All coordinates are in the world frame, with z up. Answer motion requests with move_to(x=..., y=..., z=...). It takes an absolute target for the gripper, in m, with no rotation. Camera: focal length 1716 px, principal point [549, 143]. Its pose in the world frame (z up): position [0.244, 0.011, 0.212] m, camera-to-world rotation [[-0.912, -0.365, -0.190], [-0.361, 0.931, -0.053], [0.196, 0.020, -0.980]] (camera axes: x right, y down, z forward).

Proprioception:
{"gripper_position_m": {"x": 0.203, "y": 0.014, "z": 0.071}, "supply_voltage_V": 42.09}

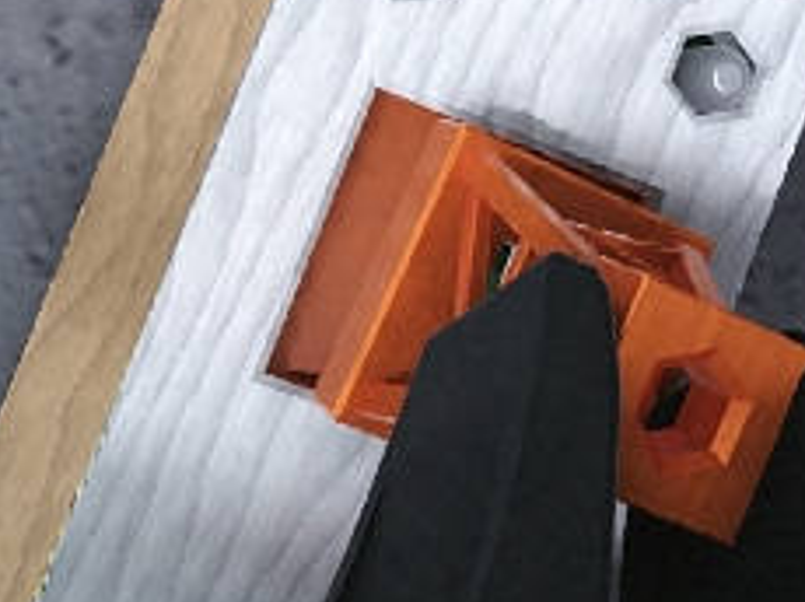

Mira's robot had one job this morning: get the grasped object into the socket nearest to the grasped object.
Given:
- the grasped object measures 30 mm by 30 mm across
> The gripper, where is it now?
{"x": 0.203, "y": 0.014, "z": 0.071}
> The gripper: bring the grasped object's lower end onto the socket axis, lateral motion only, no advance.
move_to(x=0.207, y=0.013, z=0.071)
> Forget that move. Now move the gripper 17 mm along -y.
move_to(x=0.203, y=-0.003, z=0.071)
